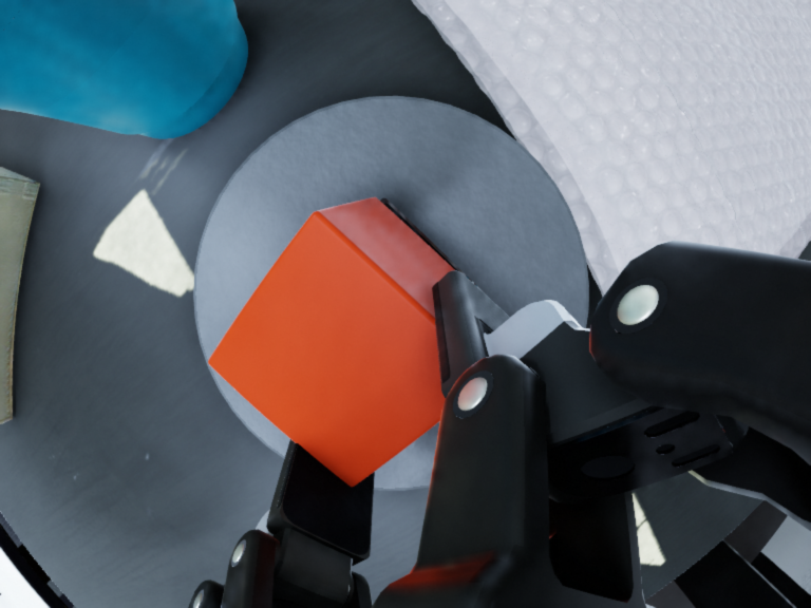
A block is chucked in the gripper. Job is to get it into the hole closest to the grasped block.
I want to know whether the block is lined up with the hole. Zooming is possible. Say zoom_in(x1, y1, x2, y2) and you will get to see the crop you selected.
zoom_in(170, 130, 560, 520)
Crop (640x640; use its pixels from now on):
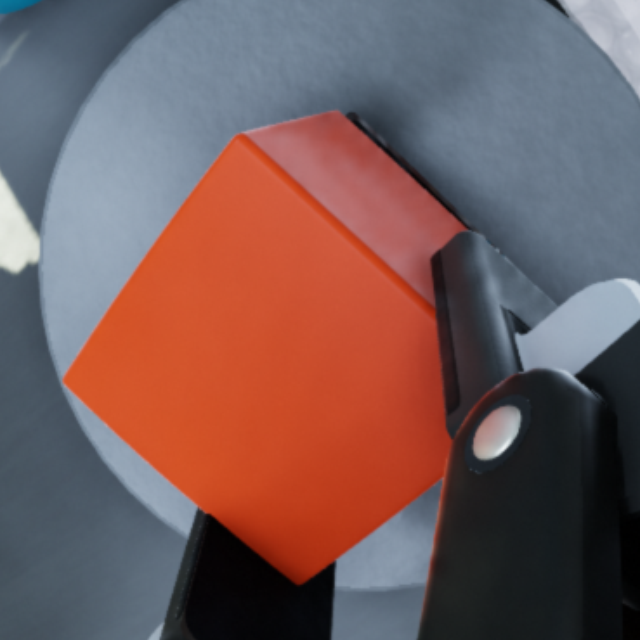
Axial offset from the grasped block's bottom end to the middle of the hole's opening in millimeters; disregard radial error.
Unclear from nearly end-on: probably 0 to 8 mm. A look from the side would help.
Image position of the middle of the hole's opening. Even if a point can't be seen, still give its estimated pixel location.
(355, 282)
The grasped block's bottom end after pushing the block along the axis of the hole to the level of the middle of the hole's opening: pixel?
(351, 280)
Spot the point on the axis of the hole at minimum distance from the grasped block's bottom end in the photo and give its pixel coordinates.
(353, 285)
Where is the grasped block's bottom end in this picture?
(349, 283)
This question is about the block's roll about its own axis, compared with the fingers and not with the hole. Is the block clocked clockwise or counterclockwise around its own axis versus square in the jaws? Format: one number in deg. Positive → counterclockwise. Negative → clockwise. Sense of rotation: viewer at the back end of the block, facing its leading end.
1
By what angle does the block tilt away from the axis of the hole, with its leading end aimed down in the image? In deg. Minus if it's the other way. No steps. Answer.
-12
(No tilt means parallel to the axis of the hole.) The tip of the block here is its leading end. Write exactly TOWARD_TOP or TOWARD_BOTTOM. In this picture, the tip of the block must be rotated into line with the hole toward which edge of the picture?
TOWARD_BOTTOM
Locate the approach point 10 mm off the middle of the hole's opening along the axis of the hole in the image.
(351, 287)
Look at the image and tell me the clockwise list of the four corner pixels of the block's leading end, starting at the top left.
(336, 107), (526, 283), (361, 435), (191, 284)
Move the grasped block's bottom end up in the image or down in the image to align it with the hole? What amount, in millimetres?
down, 0.2 mm
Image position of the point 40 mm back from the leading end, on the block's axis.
(276, 383)
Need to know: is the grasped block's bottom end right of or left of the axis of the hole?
left
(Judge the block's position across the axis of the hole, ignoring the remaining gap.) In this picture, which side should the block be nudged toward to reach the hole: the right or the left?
It should be nudged toward the right.
